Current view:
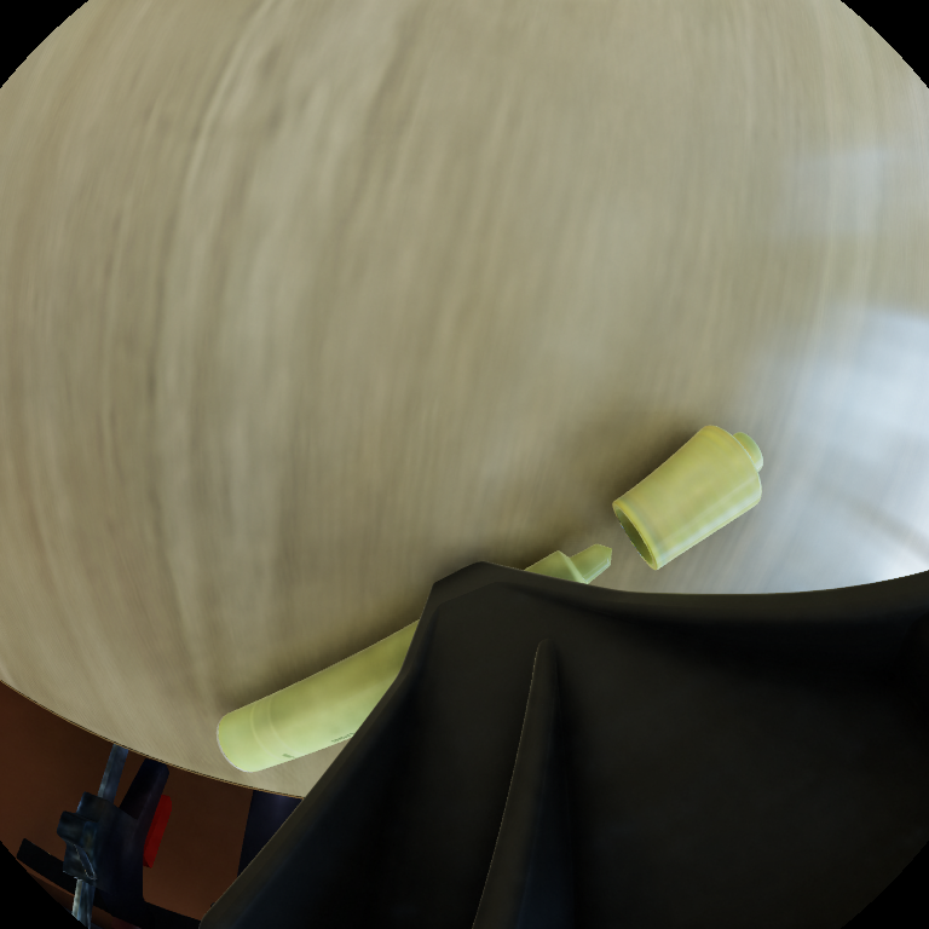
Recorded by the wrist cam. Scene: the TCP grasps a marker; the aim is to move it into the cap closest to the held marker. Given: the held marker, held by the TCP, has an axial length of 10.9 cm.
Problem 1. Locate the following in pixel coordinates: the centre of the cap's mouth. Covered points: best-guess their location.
[634, 536]
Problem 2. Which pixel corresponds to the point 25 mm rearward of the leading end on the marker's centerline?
[505, 616]
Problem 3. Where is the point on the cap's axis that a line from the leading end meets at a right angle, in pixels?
[614, 549]
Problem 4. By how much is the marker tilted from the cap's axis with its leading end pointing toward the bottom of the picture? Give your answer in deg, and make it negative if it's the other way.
-1
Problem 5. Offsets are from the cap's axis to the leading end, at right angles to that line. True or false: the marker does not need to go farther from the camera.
True
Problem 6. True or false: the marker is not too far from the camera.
False
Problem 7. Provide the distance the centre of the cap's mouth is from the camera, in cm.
8.0 cm
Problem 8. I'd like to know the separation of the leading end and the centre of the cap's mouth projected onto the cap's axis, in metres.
0.0045
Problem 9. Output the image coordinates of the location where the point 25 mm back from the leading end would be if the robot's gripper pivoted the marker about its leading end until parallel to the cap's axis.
[504, 614]
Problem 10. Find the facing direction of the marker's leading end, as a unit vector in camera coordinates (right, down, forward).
[0.83, -0.56, -0.08]
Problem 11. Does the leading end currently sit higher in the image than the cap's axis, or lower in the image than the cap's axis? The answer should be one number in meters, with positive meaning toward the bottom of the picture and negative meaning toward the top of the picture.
-0.0005
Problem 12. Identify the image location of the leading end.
[611, 548]
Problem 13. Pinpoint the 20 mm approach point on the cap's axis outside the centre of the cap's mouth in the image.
[545, 593]
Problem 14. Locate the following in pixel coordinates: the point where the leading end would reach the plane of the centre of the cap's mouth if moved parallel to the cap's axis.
[630, 535]
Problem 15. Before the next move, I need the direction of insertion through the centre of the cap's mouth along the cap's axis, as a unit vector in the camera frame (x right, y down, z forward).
[0.83, -0.54, -0.10]
